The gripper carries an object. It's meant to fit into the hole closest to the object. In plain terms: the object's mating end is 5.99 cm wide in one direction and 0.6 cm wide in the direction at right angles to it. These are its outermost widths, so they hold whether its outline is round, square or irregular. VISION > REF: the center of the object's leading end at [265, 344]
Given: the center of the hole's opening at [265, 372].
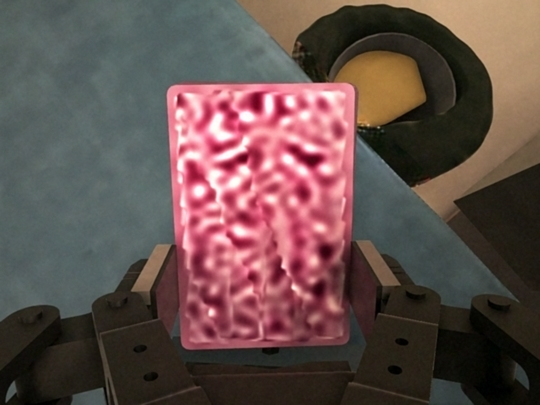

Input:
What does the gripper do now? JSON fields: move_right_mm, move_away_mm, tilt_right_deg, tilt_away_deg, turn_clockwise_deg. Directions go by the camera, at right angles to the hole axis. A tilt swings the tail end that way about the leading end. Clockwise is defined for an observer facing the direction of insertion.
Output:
{"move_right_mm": 0.1, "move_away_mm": -0.7, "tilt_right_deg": 0, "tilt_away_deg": 0, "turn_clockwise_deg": 8}
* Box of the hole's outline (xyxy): [179, 361, 353, 383]
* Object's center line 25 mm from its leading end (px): [265, 278]
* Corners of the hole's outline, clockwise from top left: [185, 361], [351, 370], [353, 383], [179, 373]
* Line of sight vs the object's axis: 61 deg
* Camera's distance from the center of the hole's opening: 17.5 cm
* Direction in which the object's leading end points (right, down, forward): [0.00, 0.98, 0.19]
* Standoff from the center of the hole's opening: 11 mm
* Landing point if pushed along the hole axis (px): [265, 370]
